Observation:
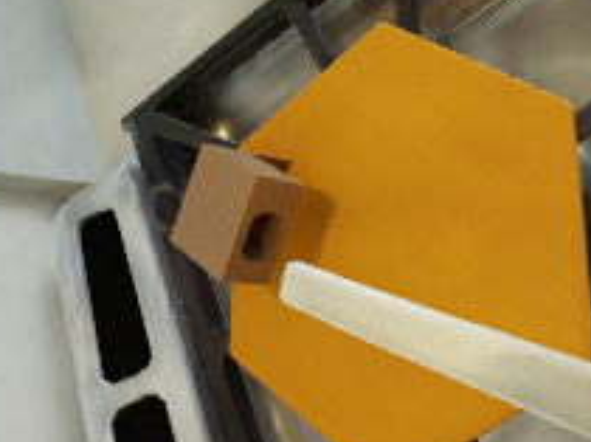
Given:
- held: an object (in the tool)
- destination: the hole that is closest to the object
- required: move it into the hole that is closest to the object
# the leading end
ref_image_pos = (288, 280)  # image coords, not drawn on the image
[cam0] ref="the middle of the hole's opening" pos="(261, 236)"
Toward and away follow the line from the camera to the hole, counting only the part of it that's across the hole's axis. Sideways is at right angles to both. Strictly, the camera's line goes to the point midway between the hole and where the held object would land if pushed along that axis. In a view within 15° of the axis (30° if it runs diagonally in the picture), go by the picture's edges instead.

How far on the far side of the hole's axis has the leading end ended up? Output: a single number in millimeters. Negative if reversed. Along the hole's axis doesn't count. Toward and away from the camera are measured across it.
-0.6
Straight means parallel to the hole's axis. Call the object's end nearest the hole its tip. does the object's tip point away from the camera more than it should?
yes
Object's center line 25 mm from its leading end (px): (326, 295)
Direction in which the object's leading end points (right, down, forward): [-0.63, -0.04, 0.78]
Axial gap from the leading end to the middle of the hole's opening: 27.5 mm
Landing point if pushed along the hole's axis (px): (249, 251)
